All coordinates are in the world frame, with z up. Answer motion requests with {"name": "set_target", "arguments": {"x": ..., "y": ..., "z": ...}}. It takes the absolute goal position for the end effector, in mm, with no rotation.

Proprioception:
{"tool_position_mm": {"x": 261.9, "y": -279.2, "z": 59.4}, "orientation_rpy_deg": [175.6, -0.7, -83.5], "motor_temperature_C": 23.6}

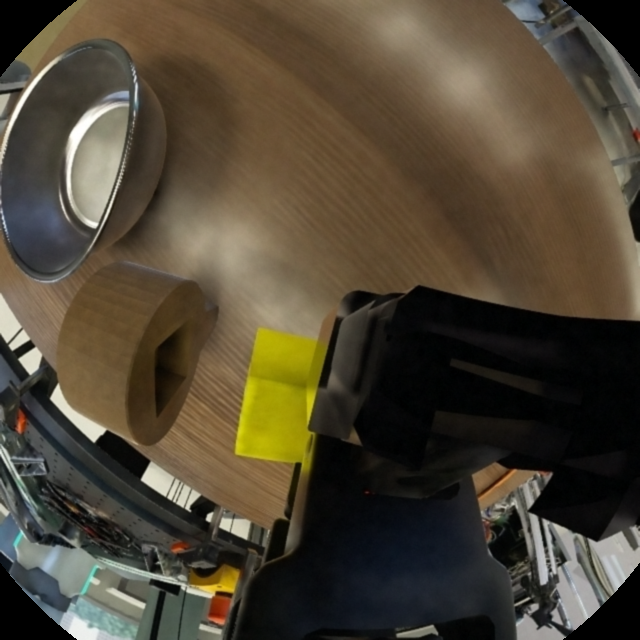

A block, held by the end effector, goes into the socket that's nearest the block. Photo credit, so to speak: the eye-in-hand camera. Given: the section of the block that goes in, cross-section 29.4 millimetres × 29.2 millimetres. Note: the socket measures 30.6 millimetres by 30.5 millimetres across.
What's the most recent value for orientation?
[175.6, -0.7, -83.5]
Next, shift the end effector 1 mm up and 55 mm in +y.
{"name": "set_target", "arguments": {"x": 261.9, "y": -224.2, "z": 60.4}}
